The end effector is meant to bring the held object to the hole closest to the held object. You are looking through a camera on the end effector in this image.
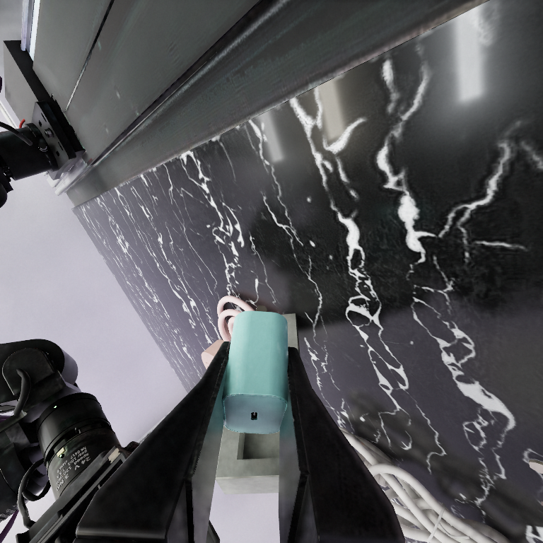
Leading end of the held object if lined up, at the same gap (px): (255, 391)
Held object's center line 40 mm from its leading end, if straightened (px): (240, 341)
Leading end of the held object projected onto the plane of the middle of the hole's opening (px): (264, 419)
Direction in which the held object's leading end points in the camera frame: [-0.08, 0.74, 0.67]
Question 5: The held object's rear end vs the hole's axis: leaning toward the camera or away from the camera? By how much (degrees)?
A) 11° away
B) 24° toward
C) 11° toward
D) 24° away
C
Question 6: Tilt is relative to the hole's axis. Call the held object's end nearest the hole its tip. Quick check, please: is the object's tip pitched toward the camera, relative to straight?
No
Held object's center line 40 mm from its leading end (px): (259, 350)
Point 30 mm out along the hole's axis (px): (255, 390)
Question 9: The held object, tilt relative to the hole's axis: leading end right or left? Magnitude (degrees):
Left, 9°
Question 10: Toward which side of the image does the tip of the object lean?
Left
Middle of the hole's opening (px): (264, 419)
